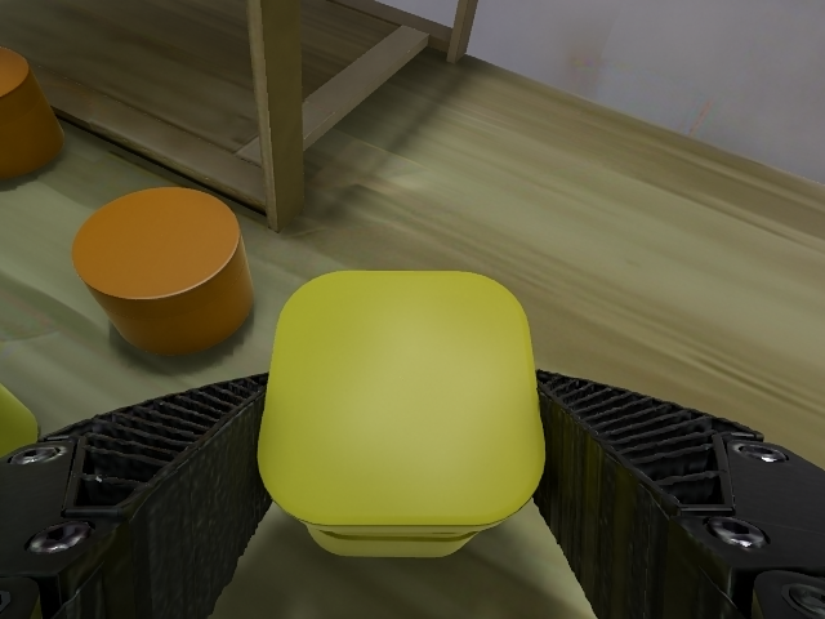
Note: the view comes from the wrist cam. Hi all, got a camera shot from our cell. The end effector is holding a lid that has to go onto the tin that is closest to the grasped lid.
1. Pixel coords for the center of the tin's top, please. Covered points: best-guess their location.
(401,429)
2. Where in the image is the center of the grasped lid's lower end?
(402,398)
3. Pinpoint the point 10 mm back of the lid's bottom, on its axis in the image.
(402,381)
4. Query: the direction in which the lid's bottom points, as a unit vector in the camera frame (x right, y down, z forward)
[-0.01, 0.50, 0.86]
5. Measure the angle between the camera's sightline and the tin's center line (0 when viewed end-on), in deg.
23 degrees
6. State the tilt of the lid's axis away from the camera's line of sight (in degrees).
20 degrees
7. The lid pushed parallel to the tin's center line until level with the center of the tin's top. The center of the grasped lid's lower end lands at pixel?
(392,443)
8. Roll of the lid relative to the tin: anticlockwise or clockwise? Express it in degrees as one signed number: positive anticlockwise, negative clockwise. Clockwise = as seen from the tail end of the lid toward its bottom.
0
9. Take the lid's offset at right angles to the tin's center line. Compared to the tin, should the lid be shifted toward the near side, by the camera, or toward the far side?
Toward the far side, 4.7 mm.
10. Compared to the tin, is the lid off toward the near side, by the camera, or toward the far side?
Toward the near side, 4.7 mm.
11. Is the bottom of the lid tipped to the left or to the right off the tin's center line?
Right
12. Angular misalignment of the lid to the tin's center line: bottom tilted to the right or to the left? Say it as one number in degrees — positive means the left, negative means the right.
-5
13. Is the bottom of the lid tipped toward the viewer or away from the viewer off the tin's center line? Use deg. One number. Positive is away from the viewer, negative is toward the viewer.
7
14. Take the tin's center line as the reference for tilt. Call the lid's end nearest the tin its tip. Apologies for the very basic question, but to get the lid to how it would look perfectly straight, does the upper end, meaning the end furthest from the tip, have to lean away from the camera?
Yes
